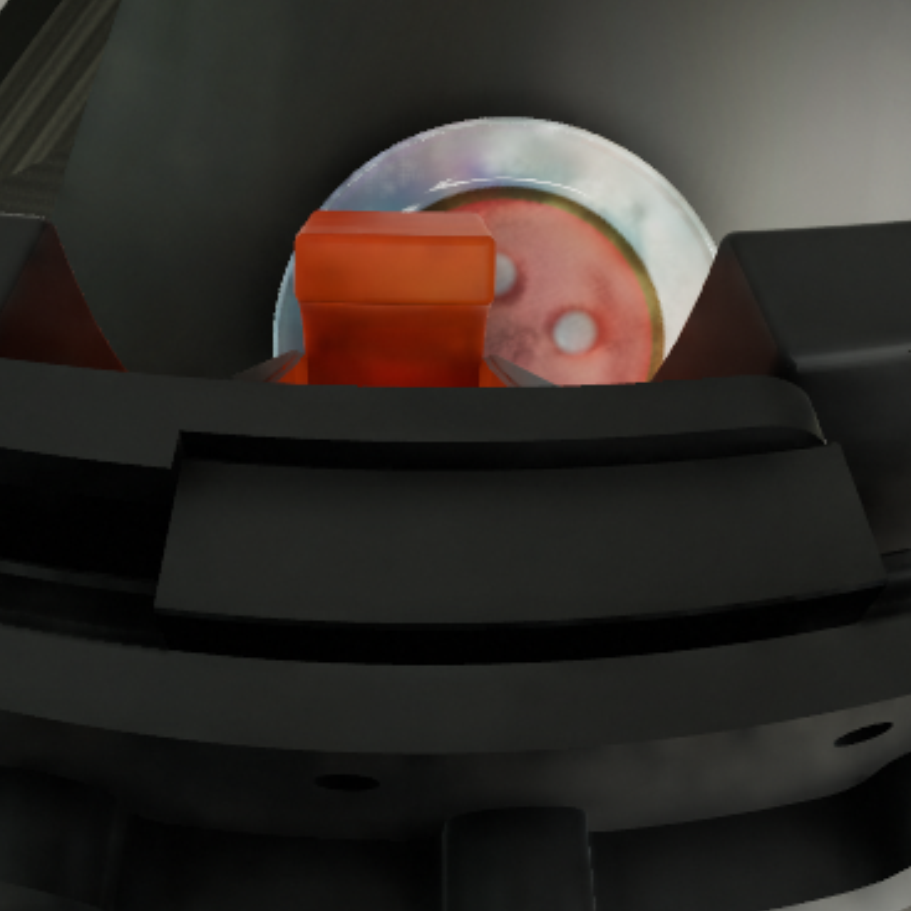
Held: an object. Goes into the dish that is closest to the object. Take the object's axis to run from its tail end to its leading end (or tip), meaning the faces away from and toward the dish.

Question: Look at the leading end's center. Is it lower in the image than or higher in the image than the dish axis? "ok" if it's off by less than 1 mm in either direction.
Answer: lower
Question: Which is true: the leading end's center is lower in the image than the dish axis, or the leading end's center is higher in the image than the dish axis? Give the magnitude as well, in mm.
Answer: 4 mm lower
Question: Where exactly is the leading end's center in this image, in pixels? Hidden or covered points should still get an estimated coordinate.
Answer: (393,375)
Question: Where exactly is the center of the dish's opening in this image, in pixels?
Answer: (503,349)
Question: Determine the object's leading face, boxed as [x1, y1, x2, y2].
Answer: [311, 208, 480, 524]
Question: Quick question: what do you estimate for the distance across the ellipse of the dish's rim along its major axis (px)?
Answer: 446
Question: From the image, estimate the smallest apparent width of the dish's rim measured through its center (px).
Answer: 429
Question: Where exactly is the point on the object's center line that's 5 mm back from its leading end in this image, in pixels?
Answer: (393,383)
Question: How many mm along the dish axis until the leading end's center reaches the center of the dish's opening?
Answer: Hard to tell when looking along the axis: roughly 0 to 13 mm. A look from the side would settle it.
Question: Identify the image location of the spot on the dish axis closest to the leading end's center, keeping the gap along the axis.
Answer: (503,354)
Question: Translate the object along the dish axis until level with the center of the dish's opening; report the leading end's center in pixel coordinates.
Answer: (398,369)
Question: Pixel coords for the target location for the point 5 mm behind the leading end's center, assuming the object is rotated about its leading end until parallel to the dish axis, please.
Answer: (390,379)
